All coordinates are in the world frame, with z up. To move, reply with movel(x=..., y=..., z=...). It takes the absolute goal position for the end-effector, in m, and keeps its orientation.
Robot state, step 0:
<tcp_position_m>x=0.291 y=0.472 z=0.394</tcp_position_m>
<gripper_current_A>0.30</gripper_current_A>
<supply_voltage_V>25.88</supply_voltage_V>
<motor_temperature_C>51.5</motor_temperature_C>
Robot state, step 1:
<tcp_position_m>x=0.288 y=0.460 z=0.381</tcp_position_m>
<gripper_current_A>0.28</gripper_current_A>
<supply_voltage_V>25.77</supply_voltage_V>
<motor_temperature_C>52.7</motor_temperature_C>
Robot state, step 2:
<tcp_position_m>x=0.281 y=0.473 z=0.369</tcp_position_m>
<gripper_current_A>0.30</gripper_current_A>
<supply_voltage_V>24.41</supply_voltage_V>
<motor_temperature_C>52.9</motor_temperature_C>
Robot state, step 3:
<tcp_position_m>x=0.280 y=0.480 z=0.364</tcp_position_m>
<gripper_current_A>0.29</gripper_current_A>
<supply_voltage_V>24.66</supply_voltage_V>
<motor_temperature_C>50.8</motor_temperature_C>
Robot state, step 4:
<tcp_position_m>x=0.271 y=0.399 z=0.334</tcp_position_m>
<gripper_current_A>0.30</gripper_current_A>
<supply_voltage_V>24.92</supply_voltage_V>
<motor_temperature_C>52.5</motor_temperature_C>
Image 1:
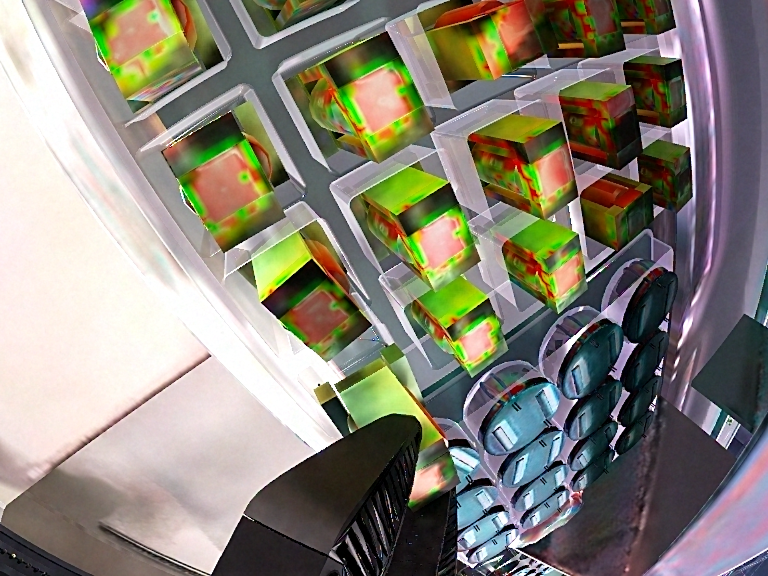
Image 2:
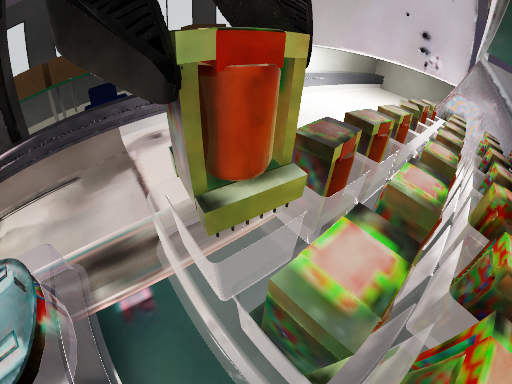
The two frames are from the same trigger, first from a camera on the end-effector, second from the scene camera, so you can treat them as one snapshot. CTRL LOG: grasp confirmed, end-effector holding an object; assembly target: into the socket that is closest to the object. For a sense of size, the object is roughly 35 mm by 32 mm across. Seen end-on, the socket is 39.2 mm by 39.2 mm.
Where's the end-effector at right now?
x=0.271 y=0.399 z=0.334

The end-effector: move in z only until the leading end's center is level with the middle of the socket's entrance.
movel(x=0.271, y=0.399, z=0.331)

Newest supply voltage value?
24.92 V

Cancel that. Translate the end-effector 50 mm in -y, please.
movel(x=0.271, y=0.349, z=0.334)
